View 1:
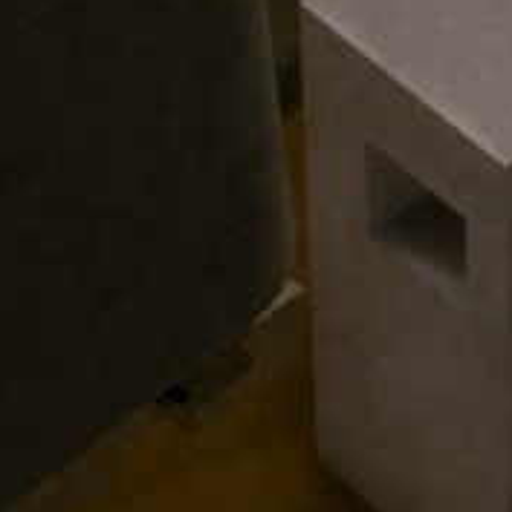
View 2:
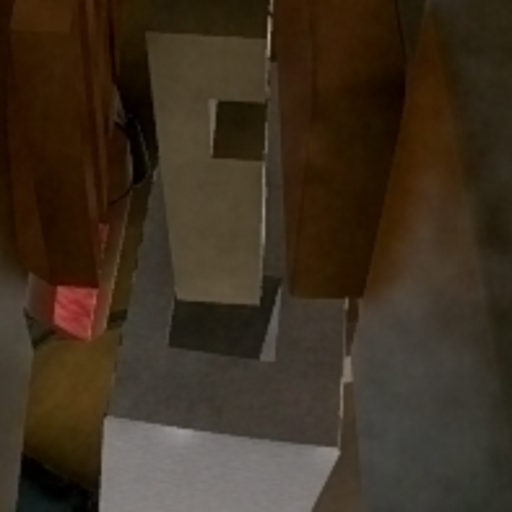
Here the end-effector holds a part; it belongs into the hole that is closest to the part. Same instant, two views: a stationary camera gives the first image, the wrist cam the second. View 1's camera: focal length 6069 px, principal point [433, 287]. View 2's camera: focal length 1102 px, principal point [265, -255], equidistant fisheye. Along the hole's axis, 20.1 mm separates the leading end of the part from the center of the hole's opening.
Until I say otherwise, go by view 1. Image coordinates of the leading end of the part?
[265, 301]
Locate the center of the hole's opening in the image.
[416, 226]
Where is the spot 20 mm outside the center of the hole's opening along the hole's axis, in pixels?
[254, 335]
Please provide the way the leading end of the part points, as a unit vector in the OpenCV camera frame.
[0.66, -0.46, 0.60]
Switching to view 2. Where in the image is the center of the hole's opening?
[225, 311]
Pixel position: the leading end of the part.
[221, 268]
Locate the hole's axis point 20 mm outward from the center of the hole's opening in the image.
[243, 226]
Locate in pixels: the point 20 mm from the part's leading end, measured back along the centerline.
[218, 184]
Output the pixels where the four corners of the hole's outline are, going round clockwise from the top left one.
[179, 262], [282, 277], [274, 362], [165, 346]
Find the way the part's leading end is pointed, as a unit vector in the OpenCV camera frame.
[-0.02, 0.79, 0.61]
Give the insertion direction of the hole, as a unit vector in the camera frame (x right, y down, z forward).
[-0.13, 0.86, 0.49]
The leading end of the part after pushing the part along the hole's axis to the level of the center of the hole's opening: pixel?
[204, 350]
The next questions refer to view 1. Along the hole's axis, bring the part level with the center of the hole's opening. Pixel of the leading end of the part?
[429, 191]
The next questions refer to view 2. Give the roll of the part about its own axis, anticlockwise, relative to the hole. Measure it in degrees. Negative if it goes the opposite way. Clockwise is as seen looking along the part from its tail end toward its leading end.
+2
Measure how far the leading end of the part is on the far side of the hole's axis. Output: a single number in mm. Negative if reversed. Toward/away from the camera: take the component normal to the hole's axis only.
-6.6
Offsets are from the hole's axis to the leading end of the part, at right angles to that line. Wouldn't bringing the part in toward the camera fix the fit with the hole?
No
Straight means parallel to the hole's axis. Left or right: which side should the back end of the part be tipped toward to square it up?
Right
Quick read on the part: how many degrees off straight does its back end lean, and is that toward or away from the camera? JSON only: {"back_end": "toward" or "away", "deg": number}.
{"back_end": "toward", "deg": 9}
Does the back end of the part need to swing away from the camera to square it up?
Yes
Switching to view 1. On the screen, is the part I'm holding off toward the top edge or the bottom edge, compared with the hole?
top
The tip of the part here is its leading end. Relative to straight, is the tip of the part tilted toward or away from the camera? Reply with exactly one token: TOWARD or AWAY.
AWAY
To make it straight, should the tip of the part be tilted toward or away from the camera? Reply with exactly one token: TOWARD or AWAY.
TOWARD
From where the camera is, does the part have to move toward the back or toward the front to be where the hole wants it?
back
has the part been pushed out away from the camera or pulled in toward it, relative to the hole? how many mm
pulled in toward the camera, 6.5 mm
